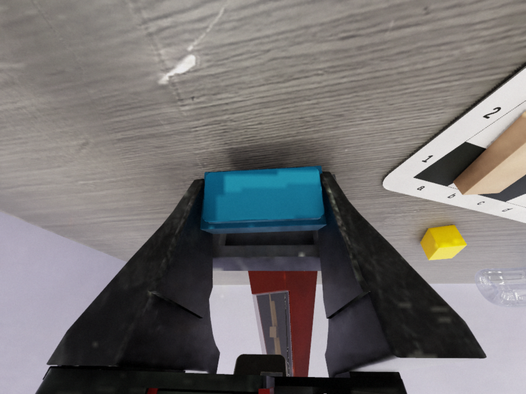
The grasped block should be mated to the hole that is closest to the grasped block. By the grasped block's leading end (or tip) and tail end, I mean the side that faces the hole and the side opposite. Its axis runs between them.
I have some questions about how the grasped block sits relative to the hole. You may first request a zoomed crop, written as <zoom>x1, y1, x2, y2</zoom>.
<zoom>150, 110, 350, 310</zoom>
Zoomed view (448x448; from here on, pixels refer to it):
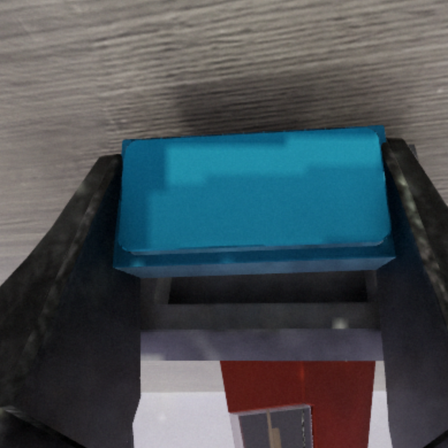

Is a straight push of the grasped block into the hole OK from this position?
Not yet. Swing the grasped block's tail end 17° away from the viewer, pivoting on its leading end. Then guide it straight in.
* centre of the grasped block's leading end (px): (257, 215)
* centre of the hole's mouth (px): (263, 251)
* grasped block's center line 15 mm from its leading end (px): (253, 199)
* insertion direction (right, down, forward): [0.09, 0.58, 0.81]
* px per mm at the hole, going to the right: 3.2
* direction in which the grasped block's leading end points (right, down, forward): [0.07, 0.31, 0.95]
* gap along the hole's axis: 21.5 mm
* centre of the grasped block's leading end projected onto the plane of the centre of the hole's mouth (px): (263, 252)
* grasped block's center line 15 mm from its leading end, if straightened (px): (252, 182)
